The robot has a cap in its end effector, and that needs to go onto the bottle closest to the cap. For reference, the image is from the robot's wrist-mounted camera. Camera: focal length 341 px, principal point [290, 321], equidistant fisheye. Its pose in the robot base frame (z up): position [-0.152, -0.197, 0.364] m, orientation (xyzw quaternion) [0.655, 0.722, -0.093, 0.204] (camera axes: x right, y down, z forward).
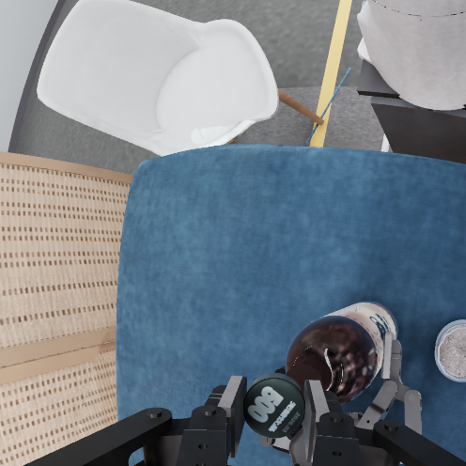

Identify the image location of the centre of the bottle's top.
[303, 383]

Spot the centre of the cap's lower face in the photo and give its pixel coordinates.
[274, 401]

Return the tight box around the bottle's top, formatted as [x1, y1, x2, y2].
[284, 363, 322, 403]

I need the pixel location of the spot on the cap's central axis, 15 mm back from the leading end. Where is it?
[274, 409]

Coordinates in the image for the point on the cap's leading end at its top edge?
[274, 372]

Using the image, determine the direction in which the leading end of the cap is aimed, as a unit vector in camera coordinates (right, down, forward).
[-0.03, 0.00, 1.00]

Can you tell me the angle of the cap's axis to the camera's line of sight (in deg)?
13°

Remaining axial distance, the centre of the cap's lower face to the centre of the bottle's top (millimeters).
37 mm

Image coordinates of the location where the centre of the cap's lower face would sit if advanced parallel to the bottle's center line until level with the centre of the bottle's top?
[304, 379]

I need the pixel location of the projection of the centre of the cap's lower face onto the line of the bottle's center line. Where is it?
[274, 406]

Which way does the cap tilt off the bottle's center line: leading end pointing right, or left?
Left

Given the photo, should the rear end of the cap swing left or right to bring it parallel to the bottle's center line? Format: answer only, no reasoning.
Left

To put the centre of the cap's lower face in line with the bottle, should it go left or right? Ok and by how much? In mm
Left, 1 mm

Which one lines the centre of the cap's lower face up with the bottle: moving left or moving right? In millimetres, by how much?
Left, 1 mm

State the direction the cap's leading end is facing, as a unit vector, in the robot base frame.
[0.18, -0.42, -0.89]

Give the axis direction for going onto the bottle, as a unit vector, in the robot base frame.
[0.00, 0.00, -1.00]

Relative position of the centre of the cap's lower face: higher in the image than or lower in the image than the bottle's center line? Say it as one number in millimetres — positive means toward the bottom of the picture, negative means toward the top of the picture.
-3

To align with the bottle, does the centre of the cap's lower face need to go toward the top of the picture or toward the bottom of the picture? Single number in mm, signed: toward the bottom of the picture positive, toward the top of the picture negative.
3

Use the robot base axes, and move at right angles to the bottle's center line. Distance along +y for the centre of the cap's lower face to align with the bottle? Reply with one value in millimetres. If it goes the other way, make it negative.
0

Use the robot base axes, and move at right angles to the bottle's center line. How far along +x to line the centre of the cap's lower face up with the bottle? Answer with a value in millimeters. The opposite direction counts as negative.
3

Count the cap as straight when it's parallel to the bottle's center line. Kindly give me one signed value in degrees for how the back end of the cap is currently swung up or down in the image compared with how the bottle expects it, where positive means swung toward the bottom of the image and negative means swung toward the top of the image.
-8°

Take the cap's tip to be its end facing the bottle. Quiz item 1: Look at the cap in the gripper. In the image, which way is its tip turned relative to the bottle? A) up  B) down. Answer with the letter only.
B
